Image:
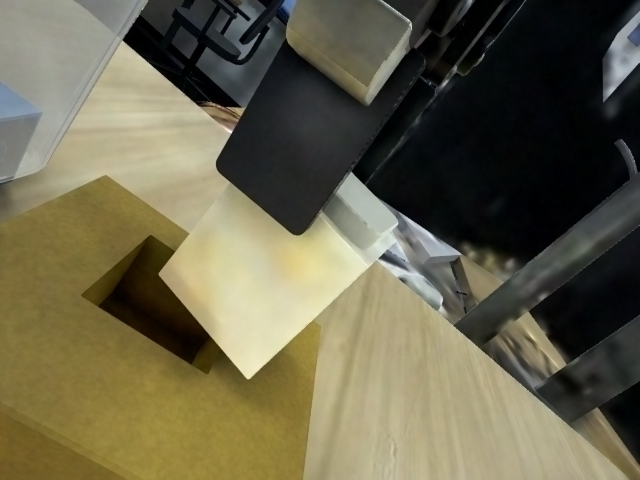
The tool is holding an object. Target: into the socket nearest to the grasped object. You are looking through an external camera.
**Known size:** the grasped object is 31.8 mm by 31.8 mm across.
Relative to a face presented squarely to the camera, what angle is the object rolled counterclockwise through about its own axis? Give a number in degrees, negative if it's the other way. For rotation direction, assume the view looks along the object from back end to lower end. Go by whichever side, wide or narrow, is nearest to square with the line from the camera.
-10.6
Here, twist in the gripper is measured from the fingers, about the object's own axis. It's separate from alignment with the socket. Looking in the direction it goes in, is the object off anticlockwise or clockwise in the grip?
clockwise
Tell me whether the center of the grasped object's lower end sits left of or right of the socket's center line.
right
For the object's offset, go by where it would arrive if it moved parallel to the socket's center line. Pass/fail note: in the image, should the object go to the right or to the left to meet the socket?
To the left
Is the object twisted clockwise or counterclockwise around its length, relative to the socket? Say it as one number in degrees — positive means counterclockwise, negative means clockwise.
-21.6
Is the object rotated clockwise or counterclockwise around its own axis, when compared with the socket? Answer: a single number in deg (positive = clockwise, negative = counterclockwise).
+21.6
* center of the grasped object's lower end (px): [238, 304]
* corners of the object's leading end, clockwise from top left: [156, 274], [232, 250], [303, 328], [247, 380]
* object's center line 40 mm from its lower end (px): [341, 195]
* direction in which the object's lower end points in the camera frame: [-0.65, 0.68, 0.35]
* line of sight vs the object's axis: 55.1 degrees
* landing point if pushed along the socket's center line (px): [220, 325]
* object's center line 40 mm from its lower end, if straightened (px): [336, 192]
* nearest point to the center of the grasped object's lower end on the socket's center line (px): [193, 274]
